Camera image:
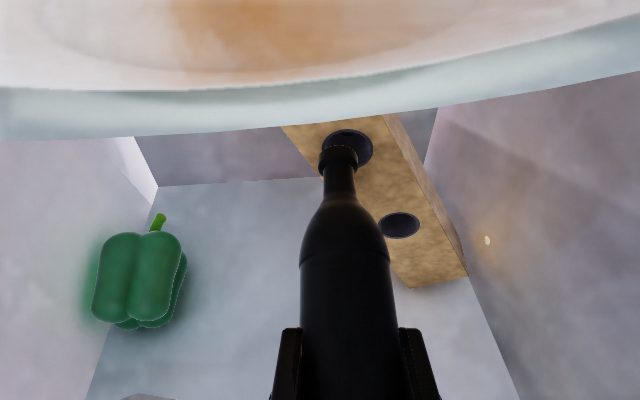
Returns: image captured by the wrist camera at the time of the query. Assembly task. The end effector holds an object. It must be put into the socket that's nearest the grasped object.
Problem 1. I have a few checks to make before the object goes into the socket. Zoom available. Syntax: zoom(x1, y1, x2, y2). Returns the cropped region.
zoom(210, 90, 450, 330)
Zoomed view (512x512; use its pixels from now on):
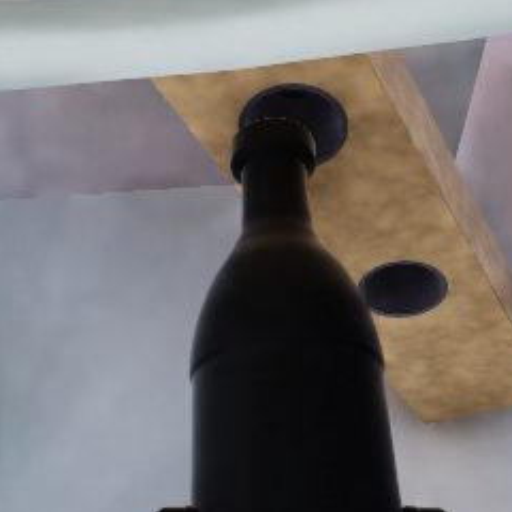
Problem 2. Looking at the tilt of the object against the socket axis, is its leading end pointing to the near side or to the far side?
near side
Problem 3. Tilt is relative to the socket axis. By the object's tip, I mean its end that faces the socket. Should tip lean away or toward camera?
away
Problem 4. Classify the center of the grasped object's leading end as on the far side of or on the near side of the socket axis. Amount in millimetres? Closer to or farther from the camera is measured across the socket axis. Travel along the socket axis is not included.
0.4 mm to the near side
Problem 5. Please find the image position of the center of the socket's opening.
x=292, y=129
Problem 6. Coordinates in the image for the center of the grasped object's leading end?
x=271, y=143
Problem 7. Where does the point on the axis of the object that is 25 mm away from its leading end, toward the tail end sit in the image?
x=278, y=248
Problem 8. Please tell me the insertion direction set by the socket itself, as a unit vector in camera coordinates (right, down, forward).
[0.07, -0.73, 0.68]
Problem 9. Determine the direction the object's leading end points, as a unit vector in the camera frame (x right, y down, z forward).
[-0.02, -0.83, 0.56]
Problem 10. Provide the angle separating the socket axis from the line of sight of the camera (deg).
39
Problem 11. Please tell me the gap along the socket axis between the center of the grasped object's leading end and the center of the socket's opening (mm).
5.3
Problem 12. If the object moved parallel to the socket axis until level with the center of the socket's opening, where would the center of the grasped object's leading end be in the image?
x=272, y=126
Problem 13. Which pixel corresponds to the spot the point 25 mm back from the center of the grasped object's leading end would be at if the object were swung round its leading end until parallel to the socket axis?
x=266, y=234
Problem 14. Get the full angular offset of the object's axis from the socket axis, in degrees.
11
